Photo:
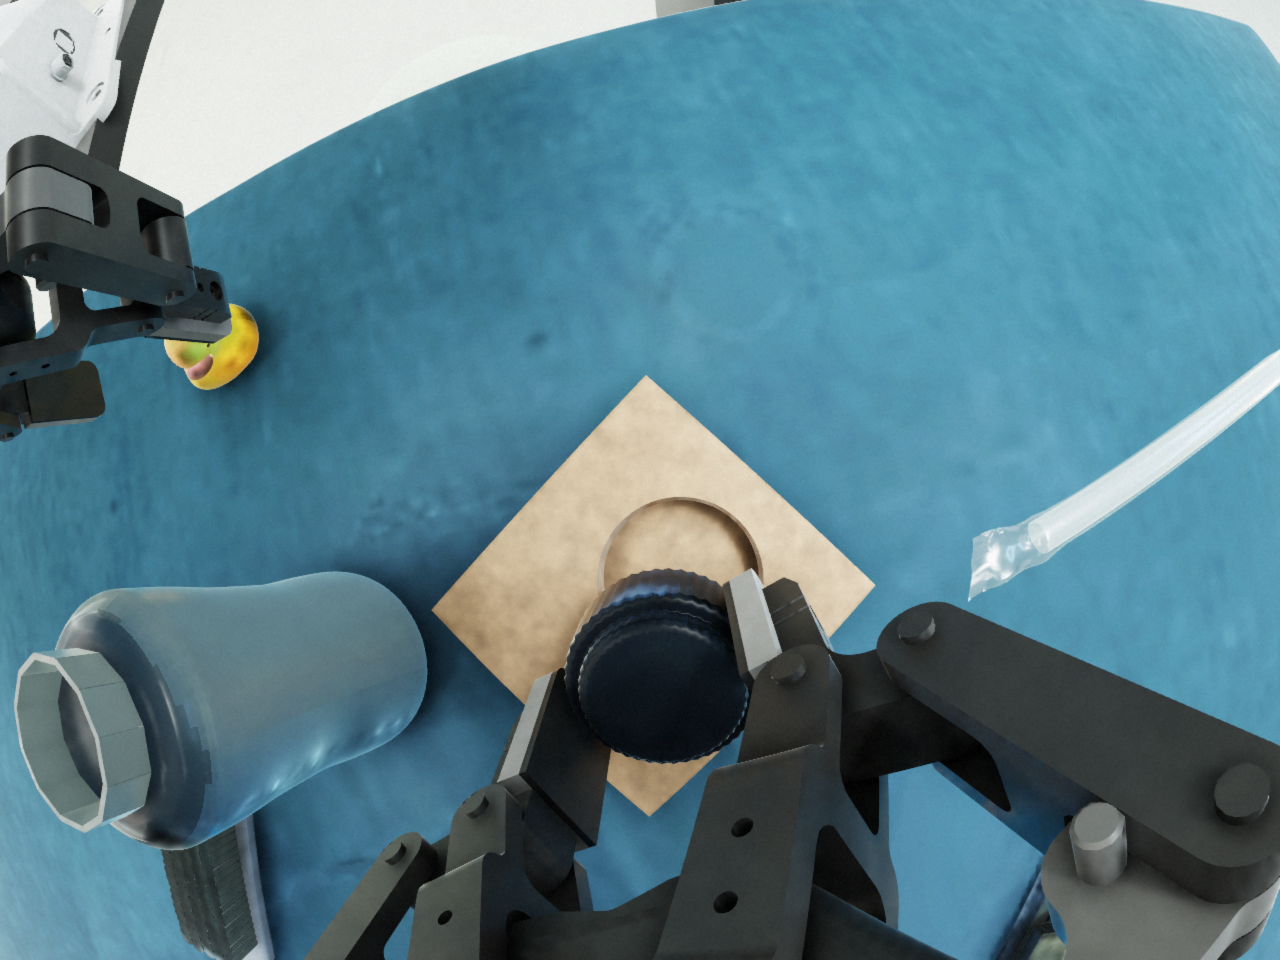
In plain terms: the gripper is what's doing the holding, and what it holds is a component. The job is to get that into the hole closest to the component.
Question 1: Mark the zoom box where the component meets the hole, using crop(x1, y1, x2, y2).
crop(300, 440, 730, 870)
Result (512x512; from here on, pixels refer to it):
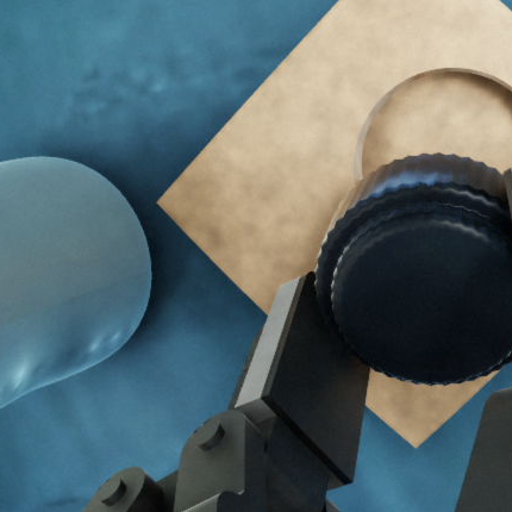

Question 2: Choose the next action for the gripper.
Tilt the component's back end 18 degrees toward the top of the picture, pivoting on its leading end. Shift the component 3 mm right and 15 mm toward the top of the picture. Then push it straight in.
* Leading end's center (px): [436, 253]
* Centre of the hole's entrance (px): [452, 167]
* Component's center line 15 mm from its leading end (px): [432, 293]
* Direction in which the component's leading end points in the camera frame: [0.09, -0.21, 0.97]
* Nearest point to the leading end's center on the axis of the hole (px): [450, 173]
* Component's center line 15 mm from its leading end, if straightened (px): [433, 268]
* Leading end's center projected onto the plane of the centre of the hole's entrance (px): [440, 238]
